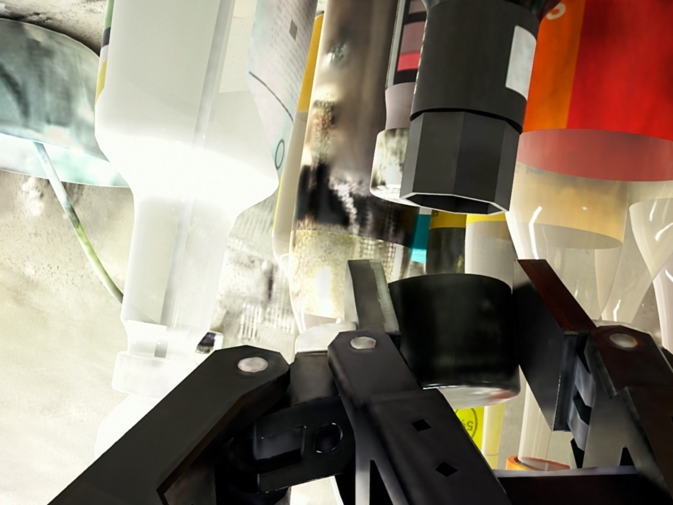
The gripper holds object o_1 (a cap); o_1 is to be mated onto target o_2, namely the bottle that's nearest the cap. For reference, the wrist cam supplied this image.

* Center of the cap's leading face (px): (439, 295)
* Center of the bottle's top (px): (453, 204)
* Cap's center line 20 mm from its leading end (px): (446, 380)
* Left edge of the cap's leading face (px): (367, 299)
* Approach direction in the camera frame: [0.15, -0.98, 0.08]
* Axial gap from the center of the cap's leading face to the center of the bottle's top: 25 mm
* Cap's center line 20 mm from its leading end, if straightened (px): (427, 380)
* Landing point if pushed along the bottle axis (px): (454, 191)
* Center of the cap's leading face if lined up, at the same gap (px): (439, 298)
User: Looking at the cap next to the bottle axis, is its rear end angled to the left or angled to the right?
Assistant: Right
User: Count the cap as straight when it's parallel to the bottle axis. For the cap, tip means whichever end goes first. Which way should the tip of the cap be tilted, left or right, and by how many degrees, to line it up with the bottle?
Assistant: Right, 12 degrees
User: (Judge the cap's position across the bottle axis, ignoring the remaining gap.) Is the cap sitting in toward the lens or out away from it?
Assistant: in
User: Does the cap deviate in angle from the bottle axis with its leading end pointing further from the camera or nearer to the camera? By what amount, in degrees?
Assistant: Further, 14 deg
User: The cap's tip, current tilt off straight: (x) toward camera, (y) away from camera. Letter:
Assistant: y
